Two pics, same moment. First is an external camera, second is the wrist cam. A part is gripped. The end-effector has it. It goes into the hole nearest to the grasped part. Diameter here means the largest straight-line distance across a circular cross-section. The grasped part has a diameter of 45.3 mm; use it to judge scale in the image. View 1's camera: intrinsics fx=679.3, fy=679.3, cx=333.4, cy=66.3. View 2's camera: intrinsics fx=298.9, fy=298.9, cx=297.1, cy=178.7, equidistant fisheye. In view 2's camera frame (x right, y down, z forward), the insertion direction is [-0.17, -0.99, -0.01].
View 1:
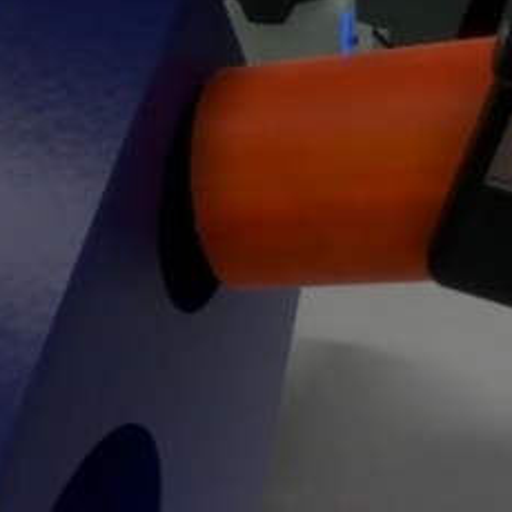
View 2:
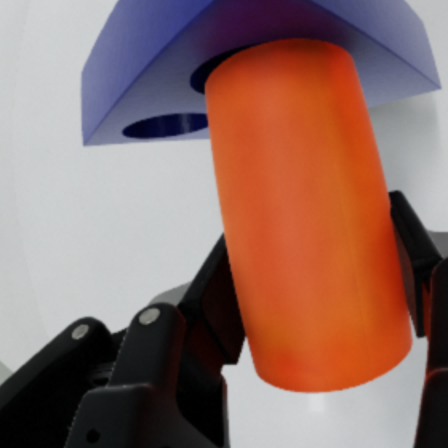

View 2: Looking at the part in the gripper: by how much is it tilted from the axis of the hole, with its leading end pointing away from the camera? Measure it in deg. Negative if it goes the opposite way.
9

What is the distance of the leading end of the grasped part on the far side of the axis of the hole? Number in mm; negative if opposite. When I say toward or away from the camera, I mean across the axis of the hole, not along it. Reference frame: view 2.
-2.4

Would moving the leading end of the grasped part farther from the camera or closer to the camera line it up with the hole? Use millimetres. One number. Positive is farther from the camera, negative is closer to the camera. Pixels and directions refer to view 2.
2.4

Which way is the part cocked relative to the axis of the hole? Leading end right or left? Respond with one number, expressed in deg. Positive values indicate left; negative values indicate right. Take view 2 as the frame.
1

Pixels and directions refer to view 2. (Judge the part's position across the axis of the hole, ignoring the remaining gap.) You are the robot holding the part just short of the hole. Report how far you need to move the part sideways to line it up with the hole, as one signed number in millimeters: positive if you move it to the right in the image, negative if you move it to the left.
-4.4 mm

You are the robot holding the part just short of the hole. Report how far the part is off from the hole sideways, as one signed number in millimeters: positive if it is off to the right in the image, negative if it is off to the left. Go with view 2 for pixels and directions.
+4.4 mm

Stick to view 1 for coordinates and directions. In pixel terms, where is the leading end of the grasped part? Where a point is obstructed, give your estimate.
x=235, y=176

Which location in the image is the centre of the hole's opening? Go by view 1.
x=209, y=193

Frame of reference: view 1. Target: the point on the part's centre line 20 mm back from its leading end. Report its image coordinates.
x=328, y=168

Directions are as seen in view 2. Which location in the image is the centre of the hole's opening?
x=264, y=74

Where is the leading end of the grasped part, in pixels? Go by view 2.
x=280, y=81

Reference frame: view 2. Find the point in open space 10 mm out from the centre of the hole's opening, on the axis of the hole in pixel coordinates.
x=269, y=104

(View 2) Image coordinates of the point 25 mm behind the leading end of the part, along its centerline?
x=296, y=161

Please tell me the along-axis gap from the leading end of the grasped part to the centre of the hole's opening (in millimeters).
4.0

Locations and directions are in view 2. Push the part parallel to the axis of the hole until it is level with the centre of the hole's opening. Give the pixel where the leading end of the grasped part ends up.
x=278, y=69

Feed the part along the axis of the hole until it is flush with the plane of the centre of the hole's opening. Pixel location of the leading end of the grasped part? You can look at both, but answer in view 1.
x=216, y=174

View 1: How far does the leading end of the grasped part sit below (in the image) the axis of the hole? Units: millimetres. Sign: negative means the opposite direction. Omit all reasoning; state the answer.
-3.9

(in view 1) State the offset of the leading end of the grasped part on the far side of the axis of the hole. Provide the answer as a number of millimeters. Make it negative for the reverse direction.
3.2

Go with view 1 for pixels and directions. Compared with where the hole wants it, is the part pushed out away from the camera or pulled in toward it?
Pushed out
